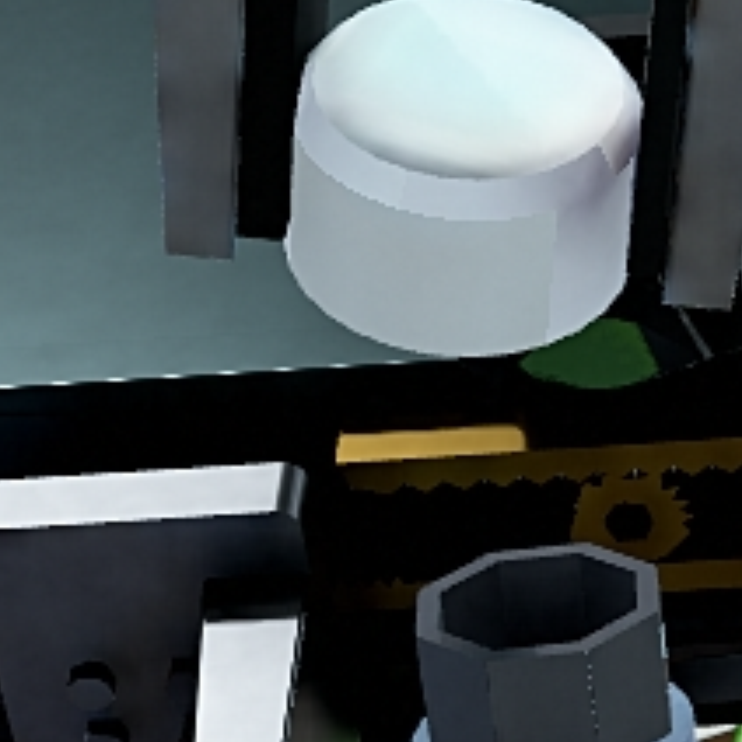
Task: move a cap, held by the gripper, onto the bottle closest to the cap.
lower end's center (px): (459, 242)
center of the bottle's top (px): (537, 600)
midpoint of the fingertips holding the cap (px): (466, 170)
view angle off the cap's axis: 50 deg
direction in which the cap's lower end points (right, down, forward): [-0.14, 0.76, 0.64]
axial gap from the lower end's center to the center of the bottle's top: 26.7 mm
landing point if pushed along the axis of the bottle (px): (504, 613)
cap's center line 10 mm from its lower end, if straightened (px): (441, 95)
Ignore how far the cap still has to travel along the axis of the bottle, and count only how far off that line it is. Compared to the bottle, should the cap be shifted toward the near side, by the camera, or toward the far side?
Toward the far side, 1.2 mm.
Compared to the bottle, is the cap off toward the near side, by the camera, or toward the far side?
Toward the near side, 1.2 mm.
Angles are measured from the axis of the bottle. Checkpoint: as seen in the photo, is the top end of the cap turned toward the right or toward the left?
right
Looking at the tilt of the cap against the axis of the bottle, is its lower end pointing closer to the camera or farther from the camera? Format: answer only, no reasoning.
farther
